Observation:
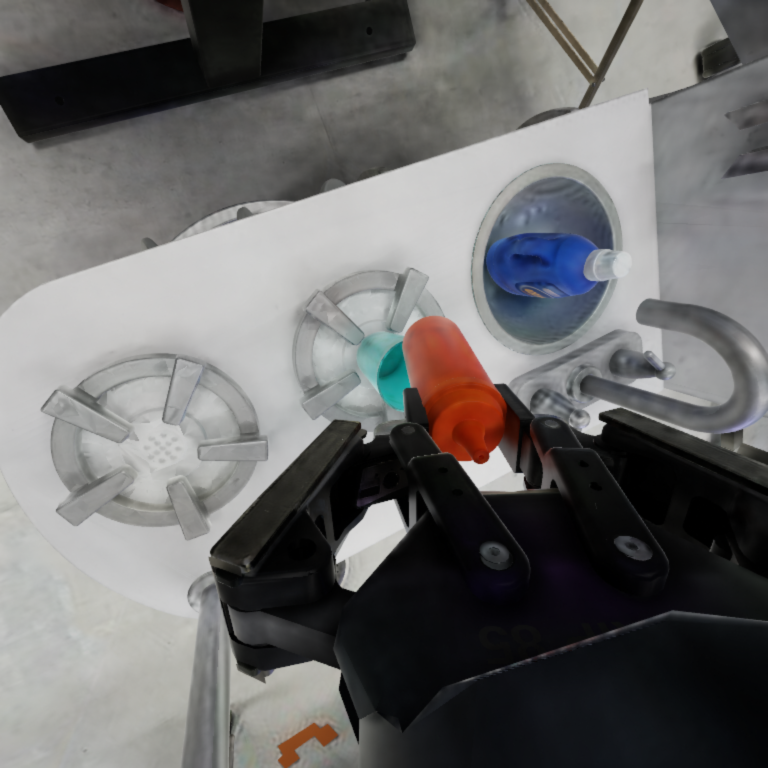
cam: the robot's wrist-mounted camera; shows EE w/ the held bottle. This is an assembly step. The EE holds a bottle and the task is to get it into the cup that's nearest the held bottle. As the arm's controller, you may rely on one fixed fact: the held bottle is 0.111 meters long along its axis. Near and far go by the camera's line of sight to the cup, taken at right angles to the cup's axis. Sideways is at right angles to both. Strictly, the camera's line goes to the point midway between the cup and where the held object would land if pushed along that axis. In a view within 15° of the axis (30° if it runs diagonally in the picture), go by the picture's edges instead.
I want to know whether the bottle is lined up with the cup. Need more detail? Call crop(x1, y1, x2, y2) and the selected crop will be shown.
crop(280, 130, 670, 520)
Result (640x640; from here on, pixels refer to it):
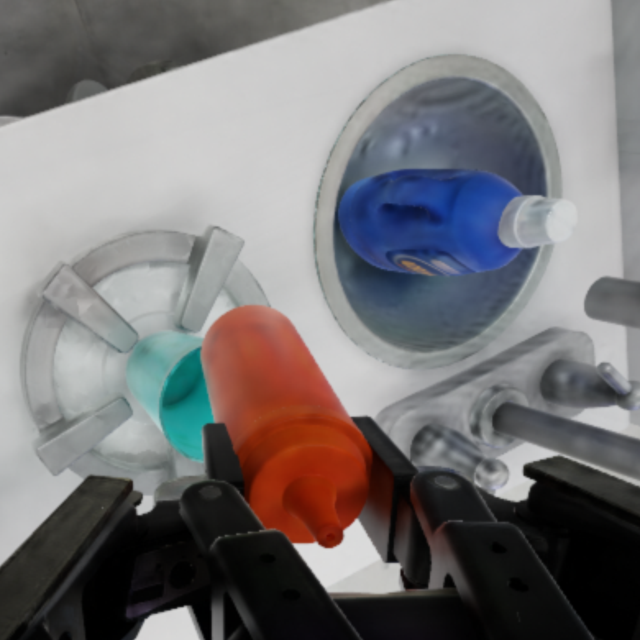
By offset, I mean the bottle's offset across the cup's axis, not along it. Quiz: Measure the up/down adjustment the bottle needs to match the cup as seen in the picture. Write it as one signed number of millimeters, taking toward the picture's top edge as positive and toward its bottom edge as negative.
-22.6 mm
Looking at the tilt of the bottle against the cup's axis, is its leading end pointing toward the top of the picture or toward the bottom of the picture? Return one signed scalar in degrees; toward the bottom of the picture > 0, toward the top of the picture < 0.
-15
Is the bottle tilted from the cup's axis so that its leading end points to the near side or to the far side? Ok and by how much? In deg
Far side, 11°
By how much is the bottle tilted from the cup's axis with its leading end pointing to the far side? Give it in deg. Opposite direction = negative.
11
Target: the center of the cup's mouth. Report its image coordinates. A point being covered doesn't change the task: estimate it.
[218, 404]
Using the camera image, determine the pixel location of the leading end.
[250, 352]
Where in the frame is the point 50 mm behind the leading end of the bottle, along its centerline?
[274, 409]
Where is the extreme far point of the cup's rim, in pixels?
[264, 427]
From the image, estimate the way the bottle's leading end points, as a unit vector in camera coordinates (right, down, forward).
[-0.03, -0.42, 0.91]
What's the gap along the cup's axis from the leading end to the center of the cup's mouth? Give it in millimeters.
15.7 mm
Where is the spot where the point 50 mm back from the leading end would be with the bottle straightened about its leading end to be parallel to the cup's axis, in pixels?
[326, 383]
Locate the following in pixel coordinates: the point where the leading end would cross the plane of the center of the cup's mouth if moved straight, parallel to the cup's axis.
[232, 345]
